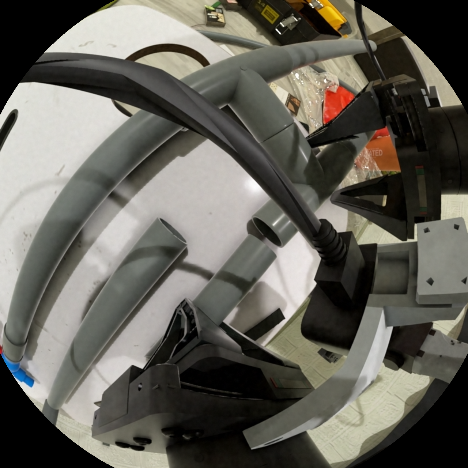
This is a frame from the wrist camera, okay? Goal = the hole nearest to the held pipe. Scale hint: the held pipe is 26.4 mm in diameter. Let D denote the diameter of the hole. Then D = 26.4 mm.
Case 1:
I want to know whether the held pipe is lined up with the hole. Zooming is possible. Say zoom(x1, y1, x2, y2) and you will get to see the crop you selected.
zoom(170, 190, 340, 360)
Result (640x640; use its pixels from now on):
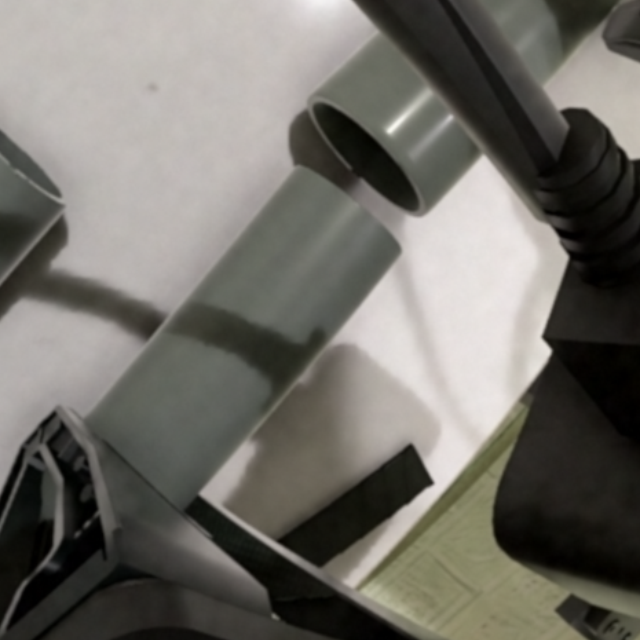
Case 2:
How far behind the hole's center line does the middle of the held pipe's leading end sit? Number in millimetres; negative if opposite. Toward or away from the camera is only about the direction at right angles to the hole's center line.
1.7
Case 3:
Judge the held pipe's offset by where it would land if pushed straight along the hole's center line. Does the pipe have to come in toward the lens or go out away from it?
in
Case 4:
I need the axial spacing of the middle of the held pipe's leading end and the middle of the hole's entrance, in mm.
9.1 mm
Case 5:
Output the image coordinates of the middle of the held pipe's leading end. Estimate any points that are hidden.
[348, 209]
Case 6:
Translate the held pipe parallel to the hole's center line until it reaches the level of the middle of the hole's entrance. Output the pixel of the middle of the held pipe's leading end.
[381, 176]
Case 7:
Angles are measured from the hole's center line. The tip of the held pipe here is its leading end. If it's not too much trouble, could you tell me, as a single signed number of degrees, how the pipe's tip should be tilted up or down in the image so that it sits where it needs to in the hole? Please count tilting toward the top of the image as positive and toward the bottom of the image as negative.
-7°
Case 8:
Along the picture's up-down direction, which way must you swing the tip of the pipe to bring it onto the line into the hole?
Downward
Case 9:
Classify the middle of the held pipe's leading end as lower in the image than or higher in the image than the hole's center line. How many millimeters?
Lower, 4.9 mm
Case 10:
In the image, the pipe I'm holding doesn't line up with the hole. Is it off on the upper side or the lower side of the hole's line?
lower
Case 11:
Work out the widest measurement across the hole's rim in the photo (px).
145 px
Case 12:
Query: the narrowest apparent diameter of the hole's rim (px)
37 px
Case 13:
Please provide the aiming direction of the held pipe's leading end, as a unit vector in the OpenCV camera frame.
[0.64, -0.76, 0.10]
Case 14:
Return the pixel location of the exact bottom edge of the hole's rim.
[416, 209]
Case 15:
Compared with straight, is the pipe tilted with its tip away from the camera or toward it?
It's tilted with its tip toward the camera.
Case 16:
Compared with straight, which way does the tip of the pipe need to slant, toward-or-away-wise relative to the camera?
Away from the camera
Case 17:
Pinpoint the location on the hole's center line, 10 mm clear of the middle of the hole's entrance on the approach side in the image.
[328, 193]
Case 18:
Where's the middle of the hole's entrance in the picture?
[365, 157]
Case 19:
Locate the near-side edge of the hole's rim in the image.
[379, 141]
